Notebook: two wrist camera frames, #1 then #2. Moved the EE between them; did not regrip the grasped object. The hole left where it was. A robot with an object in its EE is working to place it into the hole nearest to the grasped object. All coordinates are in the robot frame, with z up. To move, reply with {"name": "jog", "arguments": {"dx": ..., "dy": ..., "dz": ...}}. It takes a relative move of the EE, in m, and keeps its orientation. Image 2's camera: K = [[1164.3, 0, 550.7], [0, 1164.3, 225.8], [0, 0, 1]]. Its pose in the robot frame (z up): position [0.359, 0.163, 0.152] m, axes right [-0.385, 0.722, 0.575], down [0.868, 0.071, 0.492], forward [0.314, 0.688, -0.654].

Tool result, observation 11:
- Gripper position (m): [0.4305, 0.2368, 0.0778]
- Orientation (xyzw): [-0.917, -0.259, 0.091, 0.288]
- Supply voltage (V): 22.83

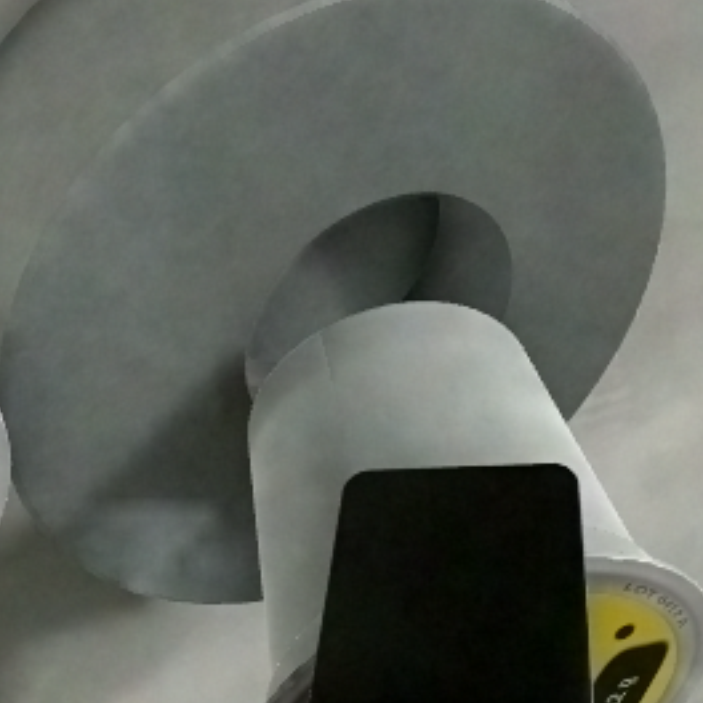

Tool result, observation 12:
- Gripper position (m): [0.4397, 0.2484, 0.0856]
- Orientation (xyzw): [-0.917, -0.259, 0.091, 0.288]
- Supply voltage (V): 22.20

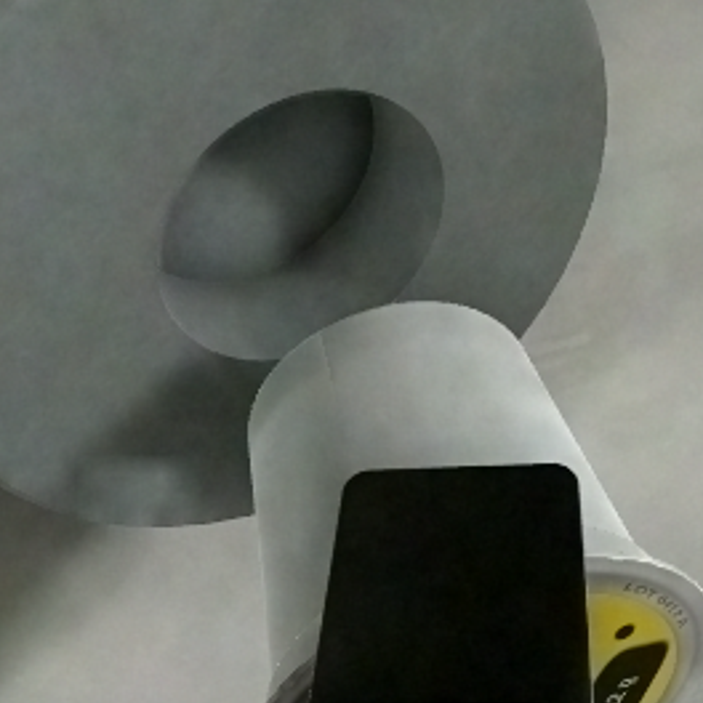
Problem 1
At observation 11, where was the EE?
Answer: [0.4305, 0.2368, 0.0778]
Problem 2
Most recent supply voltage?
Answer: 22.20 V
